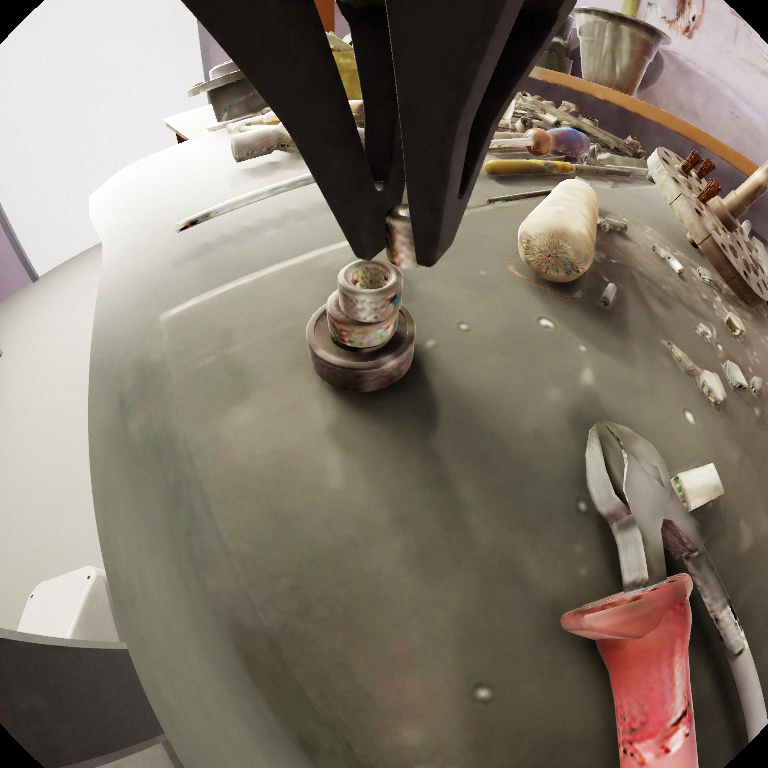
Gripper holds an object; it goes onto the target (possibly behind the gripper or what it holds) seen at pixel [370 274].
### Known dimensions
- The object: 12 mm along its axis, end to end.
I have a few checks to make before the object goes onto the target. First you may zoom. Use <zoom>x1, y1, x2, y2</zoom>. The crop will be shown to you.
<zoom>250, 120, 500, 370</zoom>
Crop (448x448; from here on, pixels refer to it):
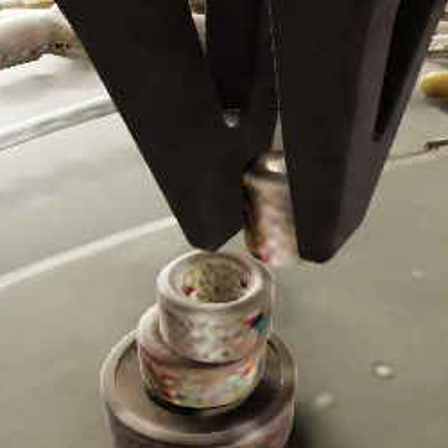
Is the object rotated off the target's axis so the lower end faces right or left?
right
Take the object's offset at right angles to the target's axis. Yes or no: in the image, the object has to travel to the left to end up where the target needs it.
Yes
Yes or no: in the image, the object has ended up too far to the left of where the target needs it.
No
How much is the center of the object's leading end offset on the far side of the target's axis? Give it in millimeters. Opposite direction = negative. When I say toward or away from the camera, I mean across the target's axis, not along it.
3
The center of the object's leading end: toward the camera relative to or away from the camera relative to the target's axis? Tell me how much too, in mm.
away, 3 mm
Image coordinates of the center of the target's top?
(215, 277)
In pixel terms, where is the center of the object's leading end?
(285, 247)
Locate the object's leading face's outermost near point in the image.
(287, 269)
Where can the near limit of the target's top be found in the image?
(211, 314)
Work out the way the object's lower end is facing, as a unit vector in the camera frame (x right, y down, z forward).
[0.04, 0.63, 0.78]
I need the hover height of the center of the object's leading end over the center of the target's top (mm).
4 mm
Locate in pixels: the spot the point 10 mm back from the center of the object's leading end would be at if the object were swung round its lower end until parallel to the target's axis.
(291, 180)
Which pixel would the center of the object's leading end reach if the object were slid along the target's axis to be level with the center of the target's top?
(284, 269)
